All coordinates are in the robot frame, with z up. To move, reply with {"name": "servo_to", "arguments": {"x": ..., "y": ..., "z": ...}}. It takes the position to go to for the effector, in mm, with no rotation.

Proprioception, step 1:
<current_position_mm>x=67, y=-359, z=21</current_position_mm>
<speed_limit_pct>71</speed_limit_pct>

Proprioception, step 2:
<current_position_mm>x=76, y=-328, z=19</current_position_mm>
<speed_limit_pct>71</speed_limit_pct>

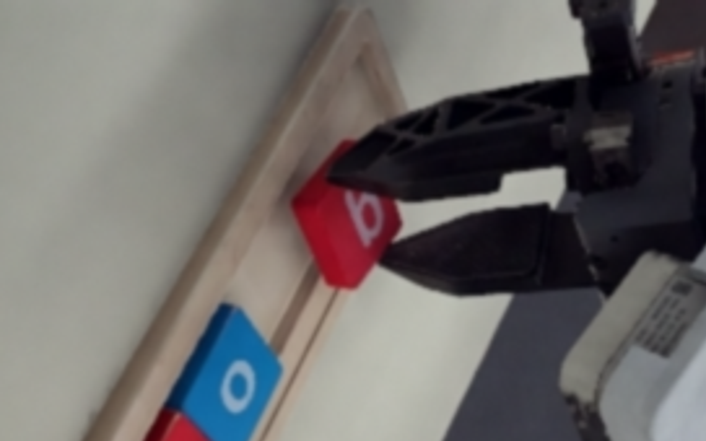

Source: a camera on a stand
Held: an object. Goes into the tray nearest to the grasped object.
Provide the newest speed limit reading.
71%
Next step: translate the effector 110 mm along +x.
{"name": "servo_to", "arguments": {"x": 186, "y": -328, "z": 19}}
